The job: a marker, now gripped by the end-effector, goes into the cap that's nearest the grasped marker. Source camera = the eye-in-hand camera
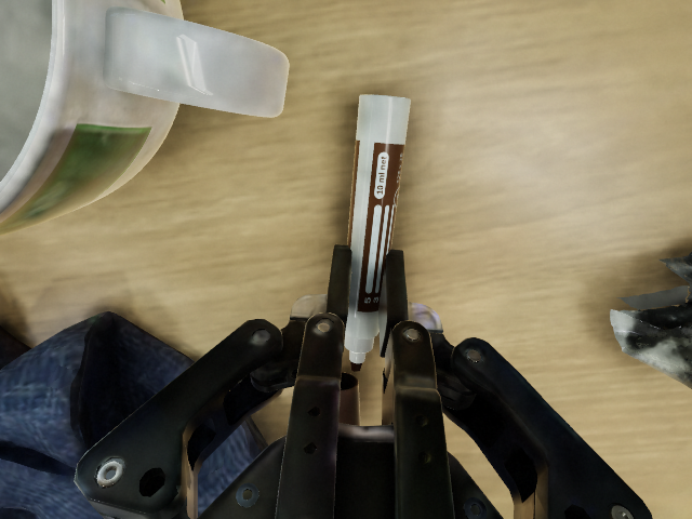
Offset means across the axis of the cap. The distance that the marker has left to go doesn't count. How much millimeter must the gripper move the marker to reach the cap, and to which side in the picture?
6.5 mm to the left
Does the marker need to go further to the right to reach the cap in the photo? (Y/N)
N
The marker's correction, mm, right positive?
-6.5 mm
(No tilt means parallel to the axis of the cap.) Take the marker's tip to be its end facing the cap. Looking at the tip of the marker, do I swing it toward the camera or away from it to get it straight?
Toward
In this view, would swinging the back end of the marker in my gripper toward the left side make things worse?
No
